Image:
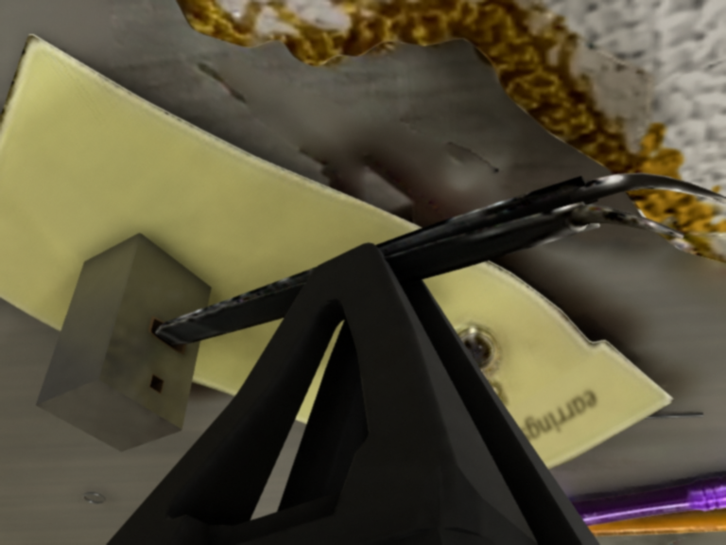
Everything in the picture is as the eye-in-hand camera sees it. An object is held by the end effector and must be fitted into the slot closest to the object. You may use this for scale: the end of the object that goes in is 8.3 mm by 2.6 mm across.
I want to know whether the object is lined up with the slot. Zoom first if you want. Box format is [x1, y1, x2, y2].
[80, 220, 280, 420]
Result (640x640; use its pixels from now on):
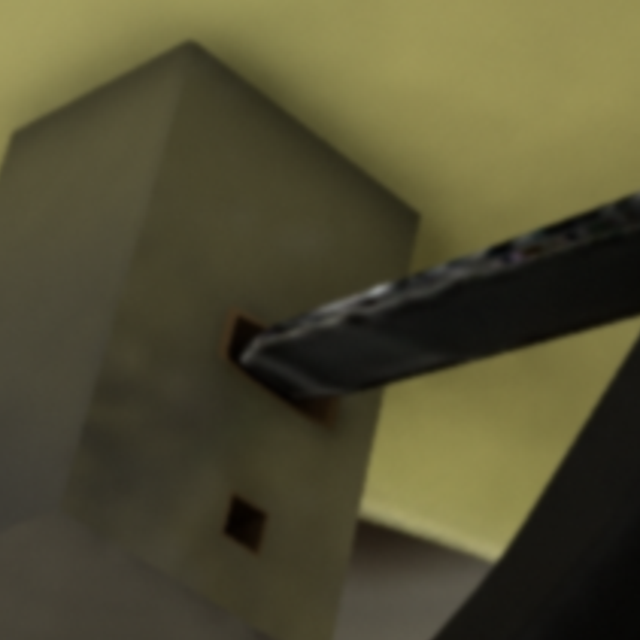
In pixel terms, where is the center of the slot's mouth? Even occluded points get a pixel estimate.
[282, 369]
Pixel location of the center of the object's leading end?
[272, 371]
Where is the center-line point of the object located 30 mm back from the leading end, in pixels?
[567, 281]
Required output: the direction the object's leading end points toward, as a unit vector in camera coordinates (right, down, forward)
[-0.80, 0.25, 0.55]
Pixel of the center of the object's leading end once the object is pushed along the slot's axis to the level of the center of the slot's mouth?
[243, 384]
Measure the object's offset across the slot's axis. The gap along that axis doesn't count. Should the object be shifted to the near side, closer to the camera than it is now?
No
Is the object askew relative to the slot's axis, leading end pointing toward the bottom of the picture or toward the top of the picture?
Up
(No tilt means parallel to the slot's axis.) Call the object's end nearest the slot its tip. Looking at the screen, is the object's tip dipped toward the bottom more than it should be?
No
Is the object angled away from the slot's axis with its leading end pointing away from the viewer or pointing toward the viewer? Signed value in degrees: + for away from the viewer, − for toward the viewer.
5
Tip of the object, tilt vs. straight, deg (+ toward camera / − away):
-5°
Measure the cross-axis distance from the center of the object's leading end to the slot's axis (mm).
5 mm
